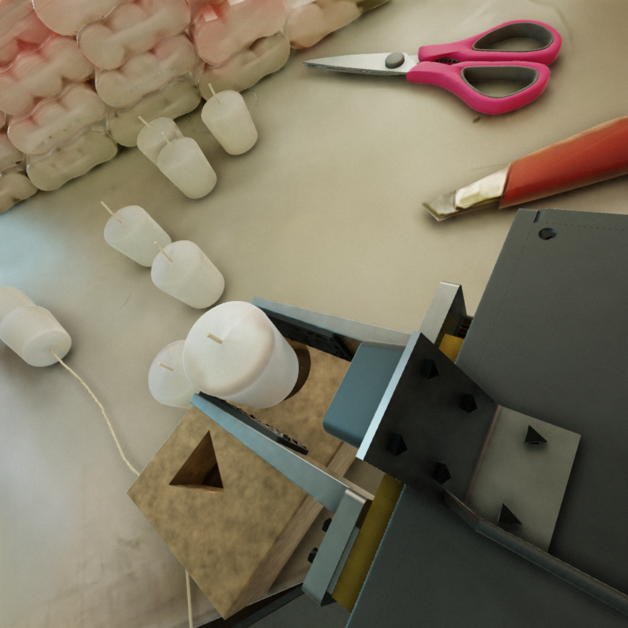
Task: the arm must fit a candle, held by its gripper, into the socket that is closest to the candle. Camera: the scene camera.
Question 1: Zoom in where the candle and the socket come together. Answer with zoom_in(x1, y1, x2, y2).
zoom_in(200, 300, 400, 500)
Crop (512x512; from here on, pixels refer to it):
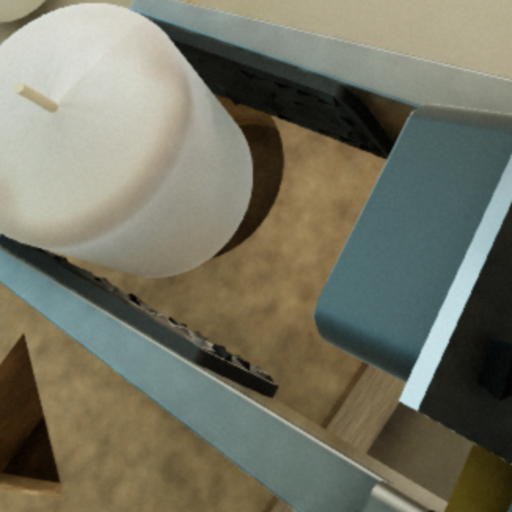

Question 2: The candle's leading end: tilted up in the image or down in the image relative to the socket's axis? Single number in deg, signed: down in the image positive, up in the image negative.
1

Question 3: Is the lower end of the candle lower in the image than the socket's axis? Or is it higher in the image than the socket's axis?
Lower
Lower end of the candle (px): (169, 186)
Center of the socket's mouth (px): (195, 168)
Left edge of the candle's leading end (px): (87, 193)
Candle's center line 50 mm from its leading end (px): (23, 86)
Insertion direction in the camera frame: [0.29, 0.39, 0.87]
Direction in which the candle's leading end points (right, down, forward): [0.29, 0.41, 0.86]
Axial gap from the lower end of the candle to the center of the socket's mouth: 19.7 mm
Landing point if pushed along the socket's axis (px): (209, 211)
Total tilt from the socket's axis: 1°
